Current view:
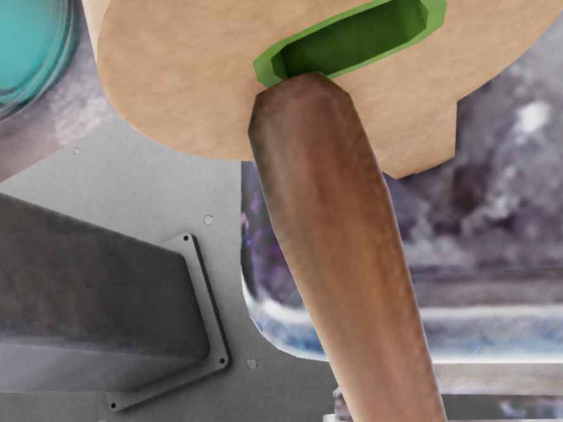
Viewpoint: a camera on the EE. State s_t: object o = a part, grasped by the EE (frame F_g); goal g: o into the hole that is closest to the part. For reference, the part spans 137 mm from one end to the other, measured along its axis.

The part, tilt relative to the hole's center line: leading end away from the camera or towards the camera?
towards
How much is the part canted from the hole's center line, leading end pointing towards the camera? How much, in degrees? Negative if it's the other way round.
16
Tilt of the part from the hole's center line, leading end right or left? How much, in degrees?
left, 1°
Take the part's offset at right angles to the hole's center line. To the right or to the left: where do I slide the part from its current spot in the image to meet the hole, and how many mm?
To the right, 11.2 mm
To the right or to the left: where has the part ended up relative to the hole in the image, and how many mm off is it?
To the left, 11.2 mm
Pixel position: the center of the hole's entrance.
(349, 43)
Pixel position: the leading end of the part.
(285, 78)
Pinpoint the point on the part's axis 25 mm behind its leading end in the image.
(336, 228)
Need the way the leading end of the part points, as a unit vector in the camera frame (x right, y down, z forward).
[-0.32, -0.95, -0.05]
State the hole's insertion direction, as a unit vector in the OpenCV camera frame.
[-0.26, -0.94, 0.22]
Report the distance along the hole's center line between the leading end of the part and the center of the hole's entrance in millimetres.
2.1 mm
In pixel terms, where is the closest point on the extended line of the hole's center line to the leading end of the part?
(353, 55)
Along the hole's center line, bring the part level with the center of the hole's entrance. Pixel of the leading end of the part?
(282, 67)
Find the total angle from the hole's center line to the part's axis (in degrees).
16°
